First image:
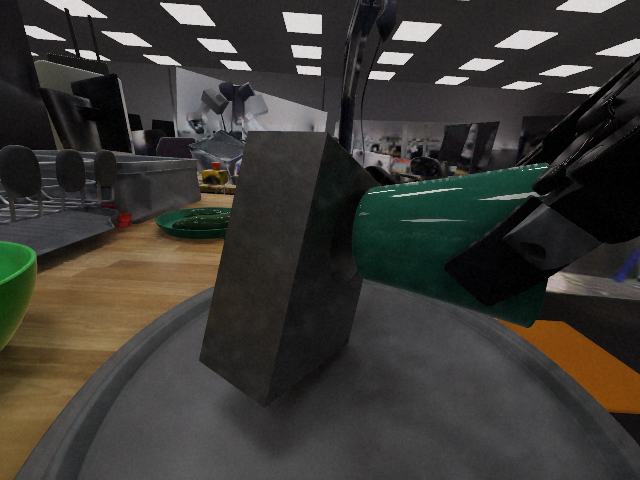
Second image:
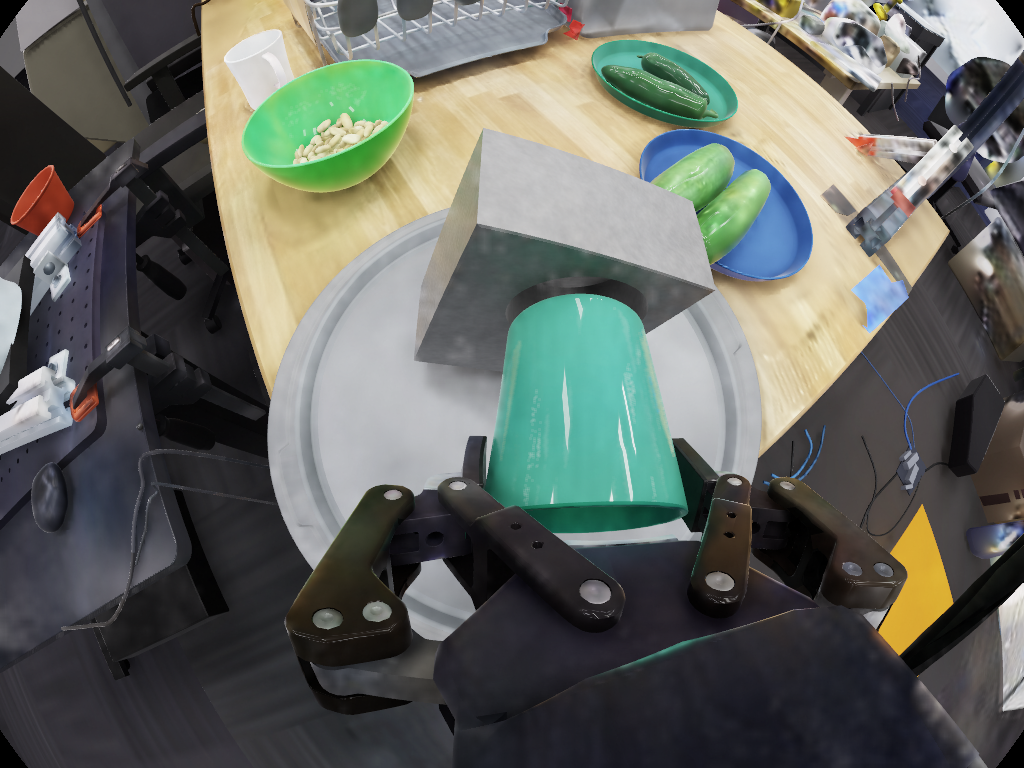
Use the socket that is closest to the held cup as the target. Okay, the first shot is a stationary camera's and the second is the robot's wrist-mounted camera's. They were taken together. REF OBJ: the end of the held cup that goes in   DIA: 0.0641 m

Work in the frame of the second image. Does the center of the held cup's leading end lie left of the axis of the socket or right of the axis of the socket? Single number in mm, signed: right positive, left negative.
-0.6
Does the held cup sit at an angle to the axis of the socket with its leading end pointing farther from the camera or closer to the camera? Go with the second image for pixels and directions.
Farther
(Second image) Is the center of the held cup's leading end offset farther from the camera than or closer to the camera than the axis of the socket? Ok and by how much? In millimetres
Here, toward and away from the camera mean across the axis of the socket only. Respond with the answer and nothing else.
7.4 mm closer
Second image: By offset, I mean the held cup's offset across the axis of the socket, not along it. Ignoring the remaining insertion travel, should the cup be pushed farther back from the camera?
Yes.
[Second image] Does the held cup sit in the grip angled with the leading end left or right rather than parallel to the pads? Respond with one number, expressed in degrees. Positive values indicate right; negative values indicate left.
1
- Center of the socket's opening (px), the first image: (353, 238)
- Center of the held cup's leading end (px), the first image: (368, 232)
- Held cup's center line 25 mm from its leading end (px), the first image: (408, 236)
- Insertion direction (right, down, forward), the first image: [-0.85, -0.22, 0.48]
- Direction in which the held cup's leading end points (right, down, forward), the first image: [-0.84, -0.10, 0.54]
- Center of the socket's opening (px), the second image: (577, 314)
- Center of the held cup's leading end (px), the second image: (576, 329)
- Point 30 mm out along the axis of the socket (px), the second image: (580, 376)
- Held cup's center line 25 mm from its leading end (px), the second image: (579, 381)
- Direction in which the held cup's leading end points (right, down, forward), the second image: [0.03, -0.91, 0.42]
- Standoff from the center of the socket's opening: 11.0 mm
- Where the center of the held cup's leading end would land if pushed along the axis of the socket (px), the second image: (575, 306)
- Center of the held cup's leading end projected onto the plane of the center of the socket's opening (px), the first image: (353, 229)
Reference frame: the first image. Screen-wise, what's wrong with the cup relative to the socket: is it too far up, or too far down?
It's too far up on the screen.
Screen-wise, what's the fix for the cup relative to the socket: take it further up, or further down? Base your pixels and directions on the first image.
Take it further down on the screen.
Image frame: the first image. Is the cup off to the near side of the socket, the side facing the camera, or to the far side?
near
